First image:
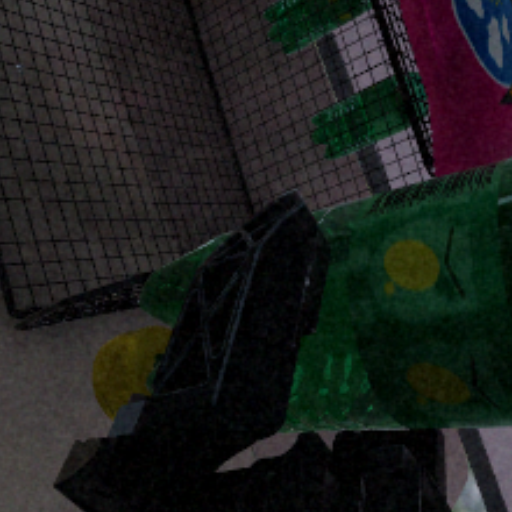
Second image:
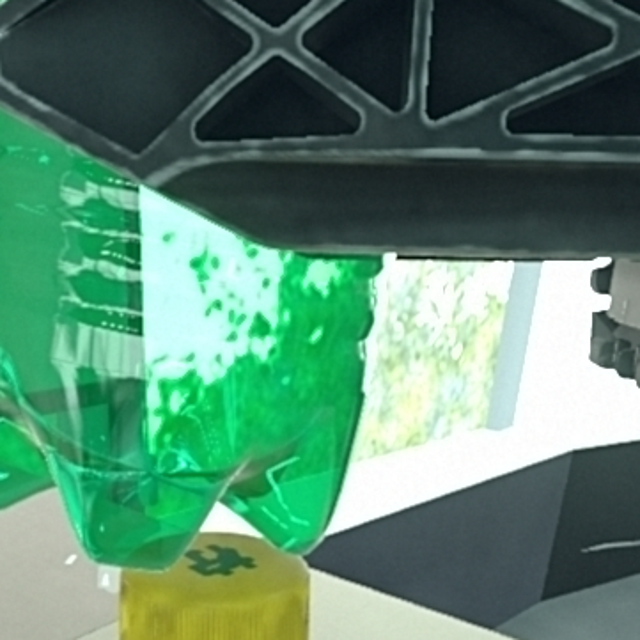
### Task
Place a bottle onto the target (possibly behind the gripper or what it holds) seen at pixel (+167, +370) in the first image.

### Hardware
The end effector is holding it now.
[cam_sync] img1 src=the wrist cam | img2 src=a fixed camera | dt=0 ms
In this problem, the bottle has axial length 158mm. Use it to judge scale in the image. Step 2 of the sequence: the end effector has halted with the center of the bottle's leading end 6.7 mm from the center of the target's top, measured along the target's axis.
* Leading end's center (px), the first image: [194, 339]
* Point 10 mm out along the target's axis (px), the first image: [191, 363]
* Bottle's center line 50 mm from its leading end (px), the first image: [335, 318]
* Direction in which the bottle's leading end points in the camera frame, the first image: [-0.80, 0.16, 0.58]
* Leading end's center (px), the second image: [147, 512]
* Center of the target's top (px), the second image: [216, 560]
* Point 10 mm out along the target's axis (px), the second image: [217, 497]
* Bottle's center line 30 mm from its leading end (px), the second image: [168, 300]
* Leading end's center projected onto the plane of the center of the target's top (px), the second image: [148, 554]
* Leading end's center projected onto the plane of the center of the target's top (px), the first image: [178, 344]

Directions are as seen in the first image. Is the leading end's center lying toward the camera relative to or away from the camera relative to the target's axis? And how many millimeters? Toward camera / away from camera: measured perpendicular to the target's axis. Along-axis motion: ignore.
Away, 8.2 mm

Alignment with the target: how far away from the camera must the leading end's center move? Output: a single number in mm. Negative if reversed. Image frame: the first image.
-8.2

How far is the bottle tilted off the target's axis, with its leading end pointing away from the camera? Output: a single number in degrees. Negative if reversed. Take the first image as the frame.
+1.8

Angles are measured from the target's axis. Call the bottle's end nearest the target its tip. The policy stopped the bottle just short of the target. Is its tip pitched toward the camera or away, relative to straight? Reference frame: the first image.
Its tip is pitched away from the camera.

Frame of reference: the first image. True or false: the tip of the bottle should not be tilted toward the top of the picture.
True

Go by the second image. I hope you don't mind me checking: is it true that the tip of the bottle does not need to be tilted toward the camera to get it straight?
Yes

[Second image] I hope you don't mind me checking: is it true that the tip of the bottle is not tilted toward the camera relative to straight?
No
